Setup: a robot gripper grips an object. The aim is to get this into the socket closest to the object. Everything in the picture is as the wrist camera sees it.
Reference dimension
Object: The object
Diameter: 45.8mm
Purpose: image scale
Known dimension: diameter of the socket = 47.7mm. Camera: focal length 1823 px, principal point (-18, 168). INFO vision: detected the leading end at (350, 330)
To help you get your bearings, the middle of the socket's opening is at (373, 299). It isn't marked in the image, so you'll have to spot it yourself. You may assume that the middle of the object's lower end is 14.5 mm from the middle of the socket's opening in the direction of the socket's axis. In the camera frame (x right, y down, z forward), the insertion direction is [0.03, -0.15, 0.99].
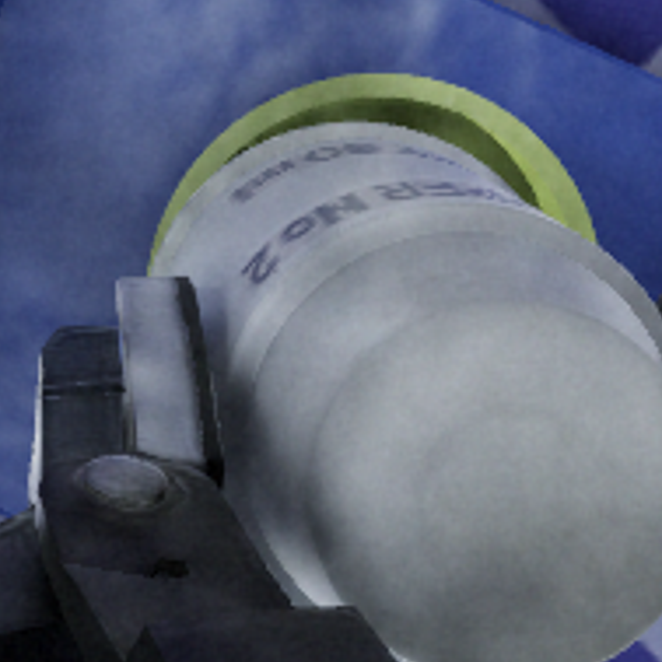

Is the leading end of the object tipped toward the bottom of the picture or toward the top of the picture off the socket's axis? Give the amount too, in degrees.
3° down
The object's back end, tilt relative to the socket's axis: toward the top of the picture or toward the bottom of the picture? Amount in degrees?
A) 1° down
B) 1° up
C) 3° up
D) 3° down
C
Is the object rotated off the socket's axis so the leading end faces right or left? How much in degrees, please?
0°
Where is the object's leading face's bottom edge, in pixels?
(346, 534)
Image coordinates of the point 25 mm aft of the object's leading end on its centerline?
(394, 376)
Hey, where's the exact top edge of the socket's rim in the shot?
(379, 96)
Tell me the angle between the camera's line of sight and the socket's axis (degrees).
16
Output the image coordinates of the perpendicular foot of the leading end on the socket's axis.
(397, 328)
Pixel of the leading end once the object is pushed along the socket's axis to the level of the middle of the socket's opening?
(329, 300)
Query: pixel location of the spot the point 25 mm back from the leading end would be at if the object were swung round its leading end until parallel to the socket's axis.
(394, 391)
